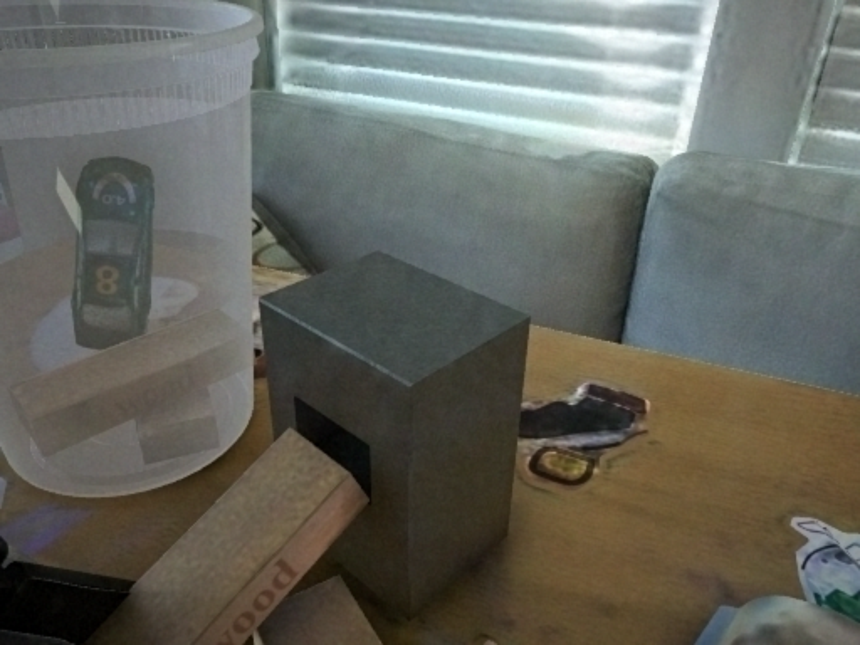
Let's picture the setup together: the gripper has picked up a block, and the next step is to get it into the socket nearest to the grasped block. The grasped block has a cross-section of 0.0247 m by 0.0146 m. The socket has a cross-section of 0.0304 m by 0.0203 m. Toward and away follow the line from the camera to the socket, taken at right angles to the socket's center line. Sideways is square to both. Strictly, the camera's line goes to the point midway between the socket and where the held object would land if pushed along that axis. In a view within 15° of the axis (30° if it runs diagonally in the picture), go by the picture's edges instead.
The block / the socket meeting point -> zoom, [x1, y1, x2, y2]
[100, 185, 560, 645]
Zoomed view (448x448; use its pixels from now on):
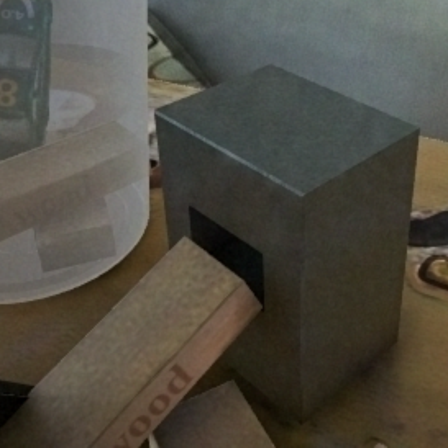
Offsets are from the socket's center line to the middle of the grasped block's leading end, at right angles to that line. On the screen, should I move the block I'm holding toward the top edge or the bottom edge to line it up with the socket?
top
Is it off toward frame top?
No
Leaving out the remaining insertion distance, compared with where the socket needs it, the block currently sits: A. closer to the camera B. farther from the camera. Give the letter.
A
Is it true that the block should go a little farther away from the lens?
Yes
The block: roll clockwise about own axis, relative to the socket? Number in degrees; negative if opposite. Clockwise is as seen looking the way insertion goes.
0
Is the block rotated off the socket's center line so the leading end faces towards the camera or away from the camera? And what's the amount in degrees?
towards, 20°
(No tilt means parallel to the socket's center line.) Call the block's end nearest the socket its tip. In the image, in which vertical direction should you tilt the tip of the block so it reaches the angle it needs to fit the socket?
Down
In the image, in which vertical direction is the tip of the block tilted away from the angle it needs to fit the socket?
Up
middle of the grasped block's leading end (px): x=223, y=270
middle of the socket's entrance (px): x=225, y=257
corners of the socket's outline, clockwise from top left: x=188, y=204, x=263, y=253, x=264, y=313, x=193, y=260
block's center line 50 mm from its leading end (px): x=77, y=426
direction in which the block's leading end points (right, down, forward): [0.65, -0.68, 0.35]
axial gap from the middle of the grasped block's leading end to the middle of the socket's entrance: 4.7 mm
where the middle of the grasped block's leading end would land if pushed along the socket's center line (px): x=237, y=262
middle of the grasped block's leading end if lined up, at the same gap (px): x=212, y=265
